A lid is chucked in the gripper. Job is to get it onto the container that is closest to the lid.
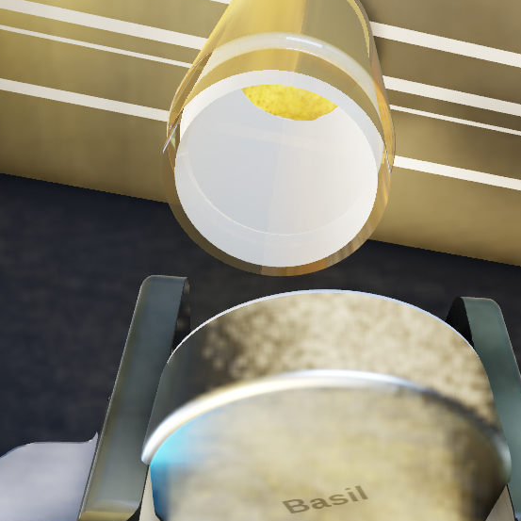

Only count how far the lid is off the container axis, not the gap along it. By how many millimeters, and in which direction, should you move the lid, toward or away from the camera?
14.4 mm toward the camera
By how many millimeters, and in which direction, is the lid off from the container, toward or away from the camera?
14.4 mm away from the camera
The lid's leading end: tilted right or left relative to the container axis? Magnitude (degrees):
left, 1°
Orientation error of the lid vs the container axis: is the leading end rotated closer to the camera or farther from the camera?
closer
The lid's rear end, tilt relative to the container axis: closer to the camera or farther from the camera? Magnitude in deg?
farther, 4°
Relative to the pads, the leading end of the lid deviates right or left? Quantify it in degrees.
right, 1°
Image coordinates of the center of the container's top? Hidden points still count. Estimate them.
(280, 156)
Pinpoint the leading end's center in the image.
(323, 408)
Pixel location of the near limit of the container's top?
(285, 39)
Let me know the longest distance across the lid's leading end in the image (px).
328 px
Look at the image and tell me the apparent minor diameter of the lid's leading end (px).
204 px
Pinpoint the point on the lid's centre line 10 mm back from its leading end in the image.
(324, 474)
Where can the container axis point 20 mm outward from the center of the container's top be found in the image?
(272, 210)
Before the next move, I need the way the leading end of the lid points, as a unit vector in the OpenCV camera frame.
[0.00, -0.64, 0.76]
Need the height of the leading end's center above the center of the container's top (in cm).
4.75 cm
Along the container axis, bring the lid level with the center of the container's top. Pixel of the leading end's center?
(325, 225)
